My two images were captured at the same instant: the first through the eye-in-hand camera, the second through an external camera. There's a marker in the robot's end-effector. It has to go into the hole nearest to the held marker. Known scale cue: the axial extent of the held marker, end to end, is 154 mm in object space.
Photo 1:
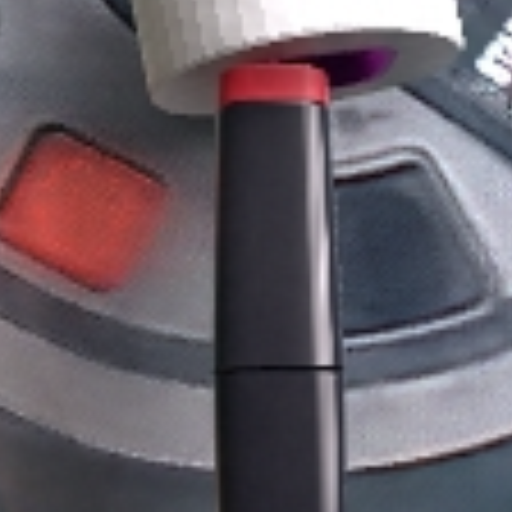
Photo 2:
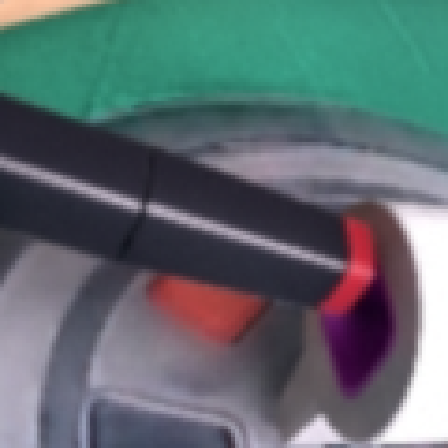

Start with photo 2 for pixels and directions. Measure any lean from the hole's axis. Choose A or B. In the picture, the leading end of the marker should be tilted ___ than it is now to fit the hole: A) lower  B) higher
B
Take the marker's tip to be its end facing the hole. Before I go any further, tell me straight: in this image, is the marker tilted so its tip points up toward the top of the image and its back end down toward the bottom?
No
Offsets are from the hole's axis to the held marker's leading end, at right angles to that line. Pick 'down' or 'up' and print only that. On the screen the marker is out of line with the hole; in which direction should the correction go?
down
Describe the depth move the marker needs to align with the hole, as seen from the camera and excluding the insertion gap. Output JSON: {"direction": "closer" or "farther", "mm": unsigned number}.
{"direction": "farther", "mm": 1.7}
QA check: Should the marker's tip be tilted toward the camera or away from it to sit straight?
The tip should be tilted 2° away from the camera.
